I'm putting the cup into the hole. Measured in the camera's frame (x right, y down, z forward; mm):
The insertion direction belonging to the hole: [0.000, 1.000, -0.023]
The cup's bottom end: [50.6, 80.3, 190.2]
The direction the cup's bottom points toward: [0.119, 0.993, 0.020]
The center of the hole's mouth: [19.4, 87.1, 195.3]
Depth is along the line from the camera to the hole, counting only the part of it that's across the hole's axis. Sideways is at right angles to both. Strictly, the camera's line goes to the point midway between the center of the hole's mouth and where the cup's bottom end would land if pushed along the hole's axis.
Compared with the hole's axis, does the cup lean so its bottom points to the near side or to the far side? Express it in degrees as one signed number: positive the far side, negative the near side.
4
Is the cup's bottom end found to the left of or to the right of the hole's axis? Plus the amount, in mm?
right, 31.7 mm
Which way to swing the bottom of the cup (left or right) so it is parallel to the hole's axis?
left
